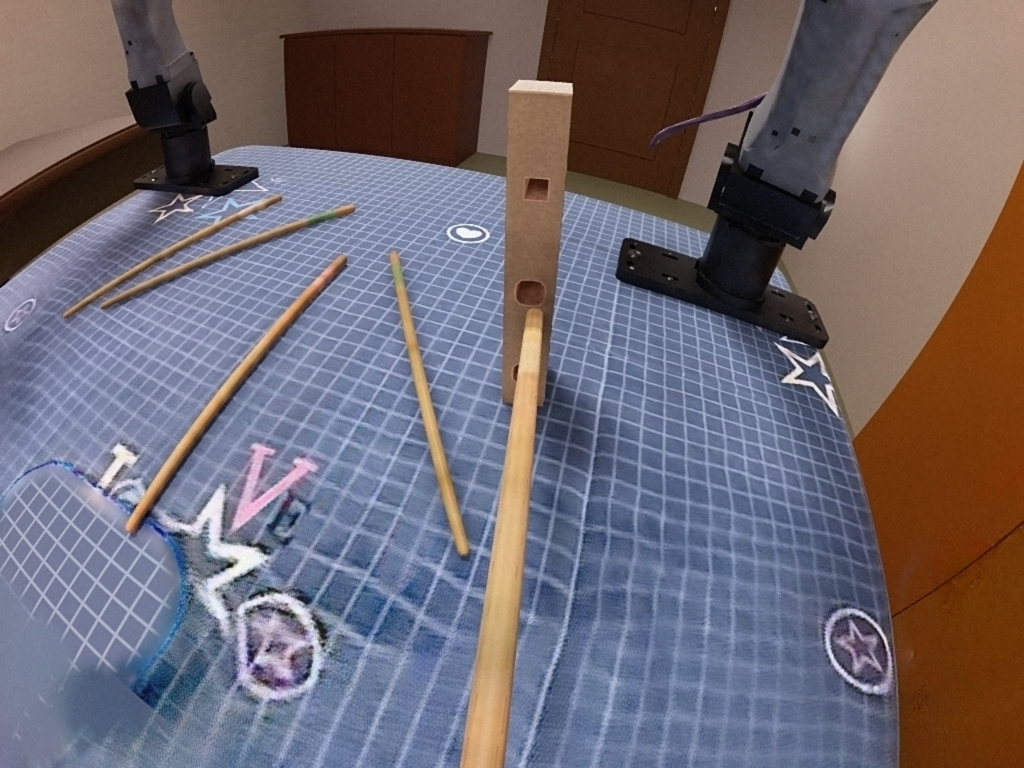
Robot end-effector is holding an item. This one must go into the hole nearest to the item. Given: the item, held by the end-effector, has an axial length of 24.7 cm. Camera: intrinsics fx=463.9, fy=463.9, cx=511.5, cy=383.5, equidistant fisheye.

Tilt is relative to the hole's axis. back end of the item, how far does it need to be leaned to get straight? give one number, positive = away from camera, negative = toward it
+12°
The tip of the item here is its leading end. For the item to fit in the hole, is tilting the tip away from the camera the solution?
No
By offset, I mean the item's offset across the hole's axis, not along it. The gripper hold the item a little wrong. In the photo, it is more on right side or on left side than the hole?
Right side
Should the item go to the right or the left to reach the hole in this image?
The left
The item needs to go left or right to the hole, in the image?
Left
